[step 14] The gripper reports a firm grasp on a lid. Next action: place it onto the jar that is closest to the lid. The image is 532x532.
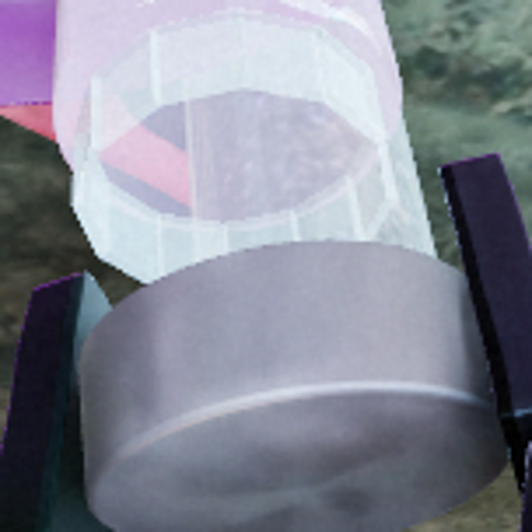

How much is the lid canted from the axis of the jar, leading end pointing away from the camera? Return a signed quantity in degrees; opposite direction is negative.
-6
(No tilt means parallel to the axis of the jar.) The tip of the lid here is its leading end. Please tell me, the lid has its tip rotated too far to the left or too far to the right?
Too far to the left.
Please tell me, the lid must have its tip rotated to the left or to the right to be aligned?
To the right.
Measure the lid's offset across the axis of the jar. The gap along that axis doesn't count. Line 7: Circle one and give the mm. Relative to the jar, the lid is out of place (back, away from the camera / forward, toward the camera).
Back, away from the camera, 2 mm
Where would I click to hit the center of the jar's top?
(237, 200)
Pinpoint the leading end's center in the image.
(284, 354)
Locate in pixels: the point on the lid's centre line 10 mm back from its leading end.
(298, 442)
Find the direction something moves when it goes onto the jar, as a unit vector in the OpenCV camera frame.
[-0.05, -0.83, 0.56]
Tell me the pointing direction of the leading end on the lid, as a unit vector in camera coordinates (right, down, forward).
[-0.10, -0.88, 0.47]
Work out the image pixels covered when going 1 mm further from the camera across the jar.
5.9
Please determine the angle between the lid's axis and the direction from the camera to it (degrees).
62
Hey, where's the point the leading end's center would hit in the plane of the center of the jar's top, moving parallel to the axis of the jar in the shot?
(267, 210)
